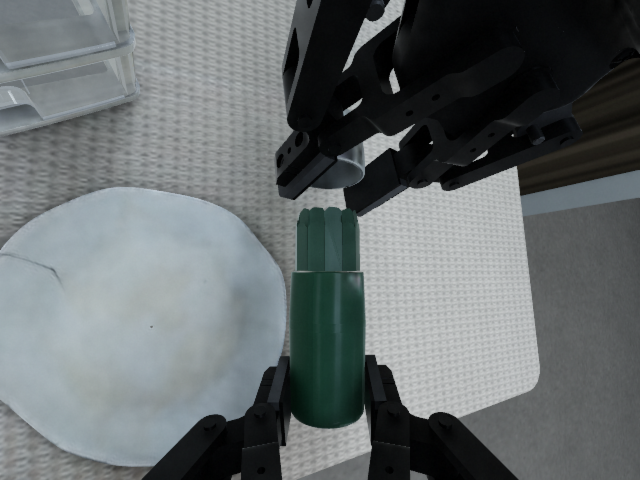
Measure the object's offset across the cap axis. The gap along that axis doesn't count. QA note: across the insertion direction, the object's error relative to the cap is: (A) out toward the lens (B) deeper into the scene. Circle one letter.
B

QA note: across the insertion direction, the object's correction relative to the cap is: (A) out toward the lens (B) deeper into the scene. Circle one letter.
A

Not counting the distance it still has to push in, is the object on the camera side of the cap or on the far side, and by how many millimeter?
On the far side, 2.0 mm.

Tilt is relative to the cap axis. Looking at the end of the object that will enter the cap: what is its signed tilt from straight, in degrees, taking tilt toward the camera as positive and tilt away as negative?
10°

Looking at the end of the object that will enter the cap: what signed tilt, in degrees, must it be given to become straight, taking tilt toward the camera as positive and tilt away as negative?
-10°

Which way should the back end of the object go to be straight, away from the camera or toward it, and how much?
Toward the camera, 10 degrees.
